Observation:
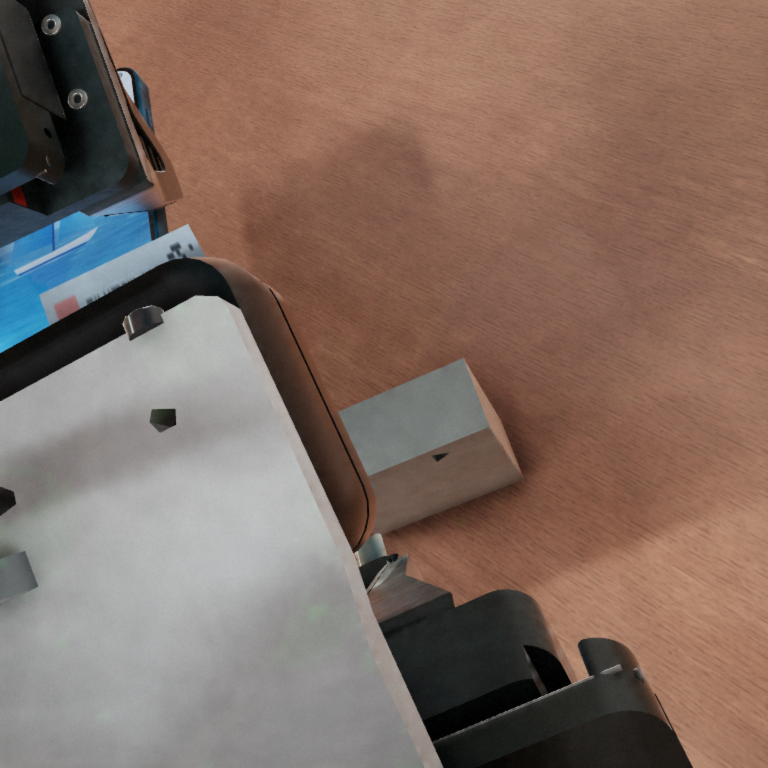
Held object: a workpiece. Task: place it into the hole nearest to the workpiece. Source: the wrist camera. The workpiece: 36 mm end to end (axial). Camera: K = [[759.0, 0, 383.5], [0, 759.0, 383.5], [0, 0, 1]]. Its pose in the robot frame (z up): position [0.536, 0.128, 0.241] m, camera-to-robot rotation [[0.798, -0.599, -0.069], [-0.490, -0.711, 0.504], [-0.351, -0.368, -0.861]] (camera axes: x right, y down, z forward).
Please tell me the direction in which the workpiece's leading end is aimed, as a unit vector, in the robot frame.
[0.19, 0.96, -0.21]

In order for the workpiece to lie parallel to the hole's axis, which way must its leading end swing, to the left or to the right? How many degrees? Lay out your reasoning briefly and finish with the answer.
Leading end at (367, 539)
10 mm back along its center line: (376, 572)
If it were straight, that would be at (376, 575)
The difference has a component of 0.0 px to the left
At about 3.78 px/mm, that's 0.0 / 3.78 = 0.0 mm
Its tail end leans asin(0.0 / 10) = 0° that way
Final answer: 0°

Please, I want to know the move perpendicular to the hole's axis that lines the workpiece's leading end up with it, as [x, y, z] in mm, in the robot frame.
[-0.4, 0.1, -2.3]

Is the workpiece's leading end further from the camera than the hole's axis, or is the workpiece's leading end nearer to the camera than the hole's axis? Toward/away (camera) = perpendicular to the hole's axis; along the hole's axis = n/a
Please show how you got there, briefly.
Leading end at (367, 539), hole at (354, 491)
Gap along the axis ≈ 15.4 mm
Pushed straight in, it lands at (353, 488)
Its miss has a component of 2.9 px nearer to the camera
Scale that way ≈ 1.28 px/mm
Offset = 2.9 / 1.28 = 2.3 mm
Final answer: Nearer

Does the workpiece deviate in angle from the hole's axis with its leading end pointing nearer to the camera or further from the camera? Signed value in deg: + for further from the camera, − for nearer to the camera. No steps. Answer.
13

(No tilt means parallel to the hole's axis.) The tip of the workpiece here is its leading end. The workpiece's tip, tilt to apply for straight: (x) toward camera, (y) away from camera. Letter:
x

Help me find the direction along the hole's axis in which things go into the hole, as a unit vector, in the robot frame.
[0.26, 0.97, 0.00]

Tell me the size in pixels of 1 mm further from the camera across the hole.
1.3

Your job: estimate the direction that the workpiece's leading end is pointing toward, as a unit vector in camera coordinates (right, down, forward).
[-0.25, -0.72, 0.65]
